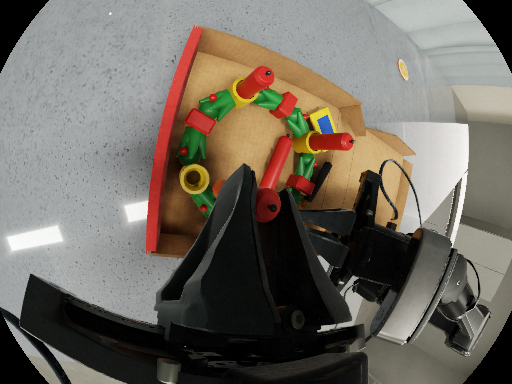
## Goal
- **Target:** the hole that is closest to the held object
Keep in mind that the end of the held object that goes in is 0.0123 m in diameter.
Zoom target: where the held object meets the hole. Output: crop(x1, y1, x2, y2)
crop(160, 140, 270, 250)
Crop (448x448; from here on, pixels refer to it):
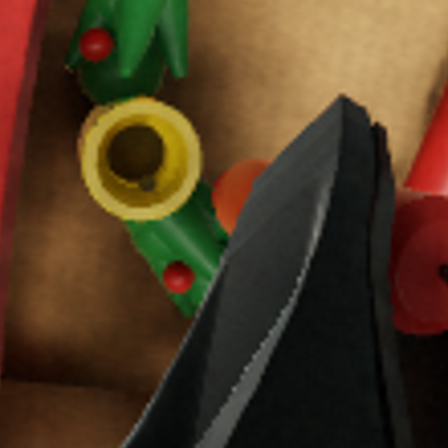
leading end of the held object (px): (240, 195)
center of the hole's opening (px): (142, 160)
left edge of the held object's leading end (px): (211, 197)
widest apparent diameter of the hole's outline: 95 px
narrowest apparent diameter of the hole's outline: 92 px
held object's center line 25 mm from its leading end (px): (281, 210)
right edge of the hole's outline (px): (189, 157)
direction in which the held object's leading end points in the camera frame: [-0.45, -0.12, 0.88]
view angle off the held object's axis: 17°

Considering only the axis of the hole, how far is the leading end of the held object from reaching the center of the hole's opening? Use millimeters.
Can't tell exactly when looking along the axis: roughly 0 to 7 mm. A side view would help.
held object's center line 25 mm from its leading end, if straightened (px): (274, 219)

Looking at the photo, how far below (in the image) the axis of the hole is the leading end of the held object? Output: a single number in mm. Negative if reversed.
+7.9

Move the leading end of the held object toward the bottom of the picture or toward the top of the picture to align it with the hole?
up

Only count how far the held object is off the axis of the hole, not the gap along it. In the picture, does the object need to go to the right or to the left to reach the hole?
It needs to go to the left.

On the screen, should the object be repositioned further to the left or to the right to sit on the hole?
It should be repositioned further to the left.

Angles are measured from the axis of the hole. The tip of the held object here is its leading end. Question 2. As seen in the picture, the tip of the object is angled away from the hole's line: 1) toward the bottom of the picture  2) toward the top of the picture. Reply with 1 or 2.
1

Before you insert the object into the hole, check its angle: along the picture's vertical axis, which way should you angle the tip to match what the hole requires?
Up

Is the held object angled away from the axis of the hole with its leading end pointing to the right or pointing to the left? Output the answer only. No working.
left

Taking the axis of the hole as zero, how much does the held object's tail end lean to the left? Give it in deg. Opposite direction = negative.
-3
